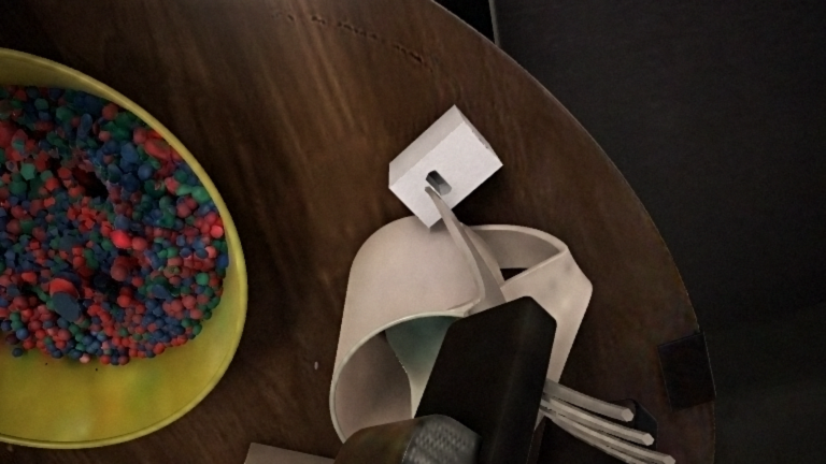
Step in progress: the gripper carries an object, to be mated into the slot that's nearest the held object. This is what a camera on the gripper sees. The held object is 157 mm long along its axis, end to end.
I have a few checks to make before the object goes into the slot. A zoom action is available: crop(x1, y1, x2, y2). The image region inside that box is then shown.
crop(370, 130, 480, 240)
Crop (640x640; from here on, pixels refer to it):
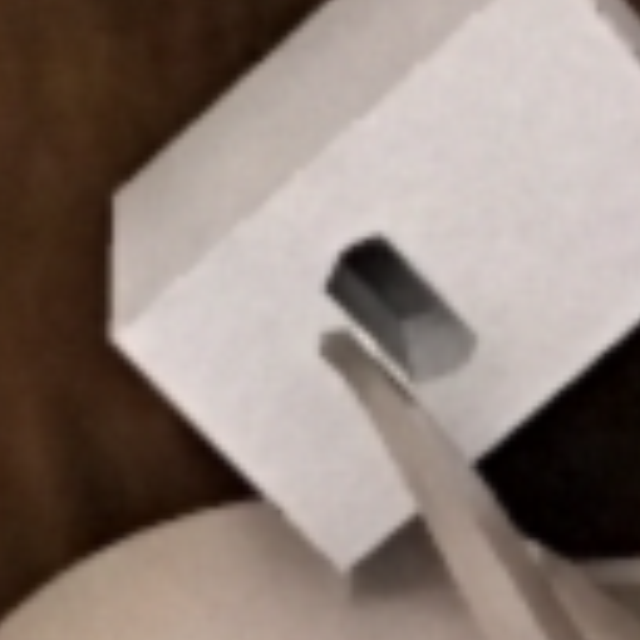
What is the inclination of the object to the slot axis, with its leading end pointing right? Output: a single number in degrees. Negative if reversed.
-6
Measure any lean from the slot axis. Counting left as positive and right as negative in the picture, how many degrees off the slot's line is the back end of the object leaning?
-6°
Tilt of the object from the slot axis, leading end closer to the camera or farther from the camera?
farther
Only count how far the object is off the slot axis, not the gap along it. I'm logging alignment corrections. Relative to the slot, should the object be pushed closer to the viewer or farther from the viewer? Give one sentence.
It should be pushed farther from the viewer.
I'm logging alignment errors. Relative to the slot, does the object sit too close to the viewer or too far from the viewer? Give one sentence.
It sits too close to the viewer.
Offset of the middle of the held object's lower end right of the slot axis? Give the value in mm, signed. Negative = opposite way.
-3
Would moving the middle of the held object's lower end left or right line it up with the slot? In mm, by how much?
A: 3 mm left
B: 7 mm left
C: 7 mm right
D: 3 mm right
D
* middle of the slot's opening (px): [400, 312]
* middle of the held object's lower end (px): [371, 378]
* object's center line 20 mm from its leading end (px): [421, 464]
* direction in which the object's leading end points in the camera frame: [-0.13, -0.33, 0.93]
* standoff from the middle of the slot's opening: 17 mm
